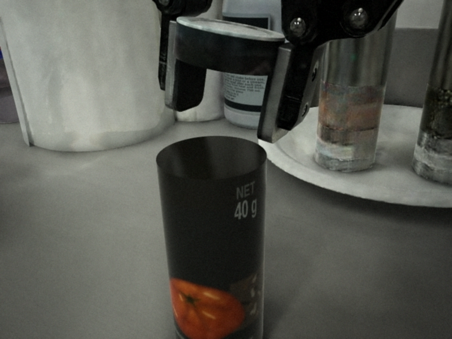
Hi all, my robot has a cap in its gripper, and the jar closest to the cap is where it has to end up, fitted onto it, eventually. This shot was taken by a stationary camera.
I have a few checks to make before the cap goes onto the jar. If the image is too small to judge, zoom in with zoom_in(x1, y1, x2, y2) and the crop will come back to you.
zoom_in(90, 0, 350, 260)
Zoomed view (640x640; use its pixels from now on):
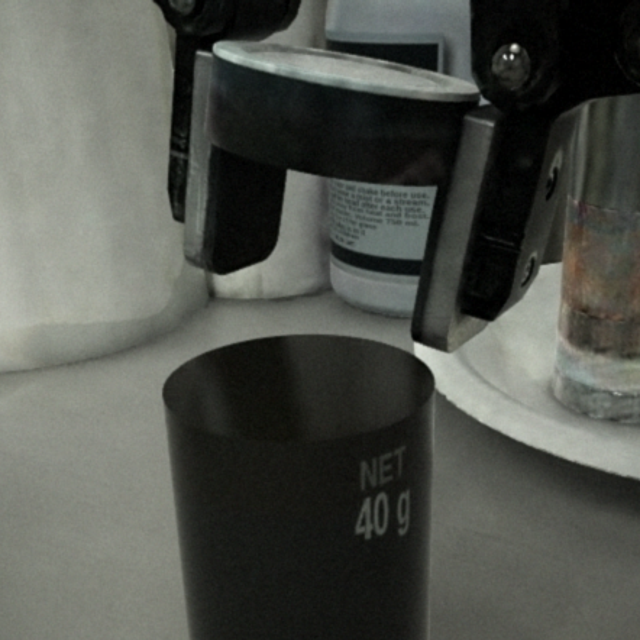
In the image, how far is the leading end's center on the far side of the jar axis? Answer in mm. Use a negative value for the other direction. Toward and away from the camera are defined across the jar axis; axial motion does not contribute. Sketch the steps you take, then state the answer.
Leading end at (334, 152), jar at (299, 380)
Gap along the axis ≈ 29.4 mm
Pushed straight on, it lands at (338, 331)
Its miss has a component of 47.9 px away from the camera
Scale that way ≈ 2.33 px/mm
Offset = 47.9 / 2.33 = 20.6 mm
Answer: 20.6
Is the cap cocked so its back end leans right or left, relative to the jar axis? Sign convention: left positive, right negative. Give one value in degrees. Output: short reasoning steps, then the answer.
Leading end at (334, 152)
10 mm back along its center line: (345, 85)
If it were straight, that would be at (333, 84)
The difference has a component of 12.0 px right
At about 6.66 px/mm, that's 12.0 / 6.66 = 1.8 mm
Its back end leans asin(1.8 / 10) = 10° that way, so its leading end points left
Answer: -10
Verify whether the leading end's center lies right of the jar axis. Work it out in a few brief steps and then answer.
Leading end at (334, 152), jar at (299, 380)
Gap along the axis ≈ 29.4 mm
Pushed straight on, it lands at (338, 331)
Its miss has a component of 40.9 px right
Scale that way ≈ 6.33 px/mm
Offset = 40.9 / 6.33 = 6.5 mm
Answer: Yes
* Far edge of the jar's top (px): (300, 333)
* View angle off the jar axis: 67 deg
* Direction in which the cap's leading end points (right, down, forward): [-0.16, 0.89, 0.42]
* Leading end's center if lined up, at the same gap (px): (291, 180)
